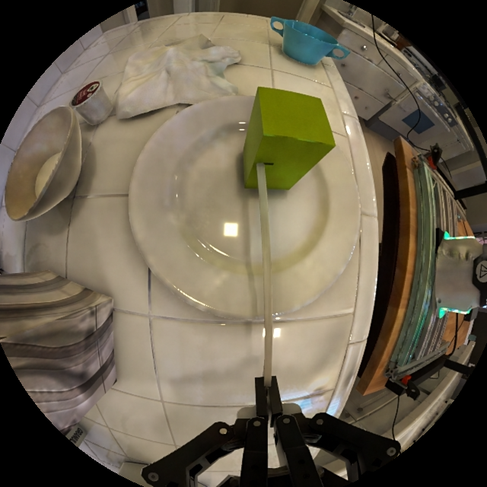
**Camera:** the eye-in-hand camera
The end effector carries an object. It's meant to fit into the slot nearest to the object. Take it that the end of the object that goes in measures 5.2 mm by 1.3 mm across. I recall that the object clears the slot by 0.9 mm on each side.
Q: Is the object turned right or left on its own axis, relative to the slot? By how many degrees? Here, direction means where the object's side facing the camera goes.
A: Hard to tell from this view: somewhere between 54° left and 2° right. A closer look or another angle would help.
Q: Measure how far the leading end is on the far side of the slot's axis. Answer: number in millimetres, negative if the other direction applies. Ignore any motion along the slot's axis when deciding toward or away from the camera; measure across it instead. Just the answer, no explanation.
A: -4
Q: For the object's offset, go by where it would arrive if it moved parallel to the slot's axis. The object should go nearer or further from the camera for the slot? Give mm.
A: Further, 4 mm.
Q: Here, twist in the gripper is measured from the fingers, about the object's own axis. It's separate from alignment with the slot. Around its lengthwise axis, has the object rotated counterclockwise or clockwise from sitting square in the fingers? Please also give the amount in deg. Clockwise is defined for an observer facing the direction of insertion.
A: Hard to tell from this view: probably between 29° clockwise and 26° counterclockwise. A closer look or another angle would help.
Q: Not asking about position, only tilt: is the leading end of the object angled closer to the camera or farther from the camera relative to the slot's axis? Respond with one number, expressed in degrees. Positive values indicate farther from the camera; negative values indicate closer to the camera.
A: -1
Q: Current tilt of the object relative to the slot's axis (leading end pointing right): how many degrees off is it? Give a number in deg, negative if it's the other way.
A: 0
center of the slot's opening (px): (268, 163)
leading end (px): (260, 163)
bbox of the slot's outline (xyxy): [262, 162, 274, 165]
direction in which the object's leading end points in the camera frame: [-0.04, -1.00, 0.04]
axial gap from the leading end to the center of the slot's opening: 1 mm
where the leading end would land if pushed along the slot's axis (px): (260, 161)
